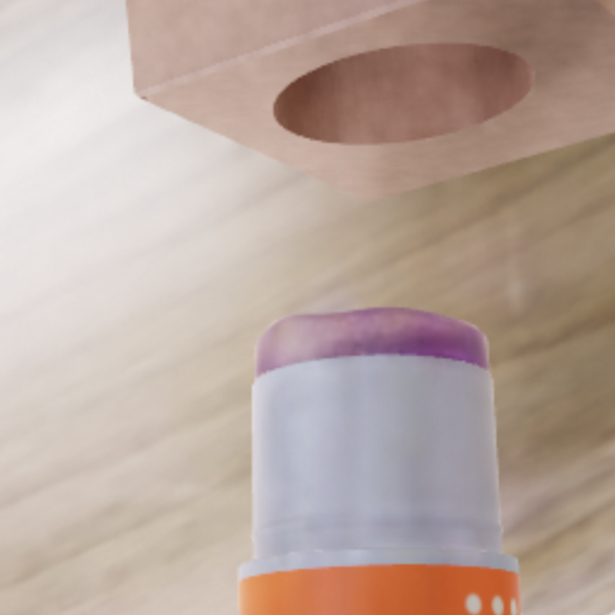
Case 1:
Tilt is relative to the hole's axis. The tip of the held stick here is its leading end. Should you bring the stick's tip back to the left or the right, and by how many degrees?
The left, 5°
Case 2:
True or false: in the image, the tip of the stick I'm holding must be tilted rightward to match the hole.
False
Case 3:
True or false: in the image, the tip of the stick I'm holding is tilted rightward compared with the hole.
True
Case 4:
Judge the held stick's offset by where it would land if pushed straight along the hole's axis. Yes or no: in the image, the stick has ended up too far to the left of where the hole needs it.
Yes
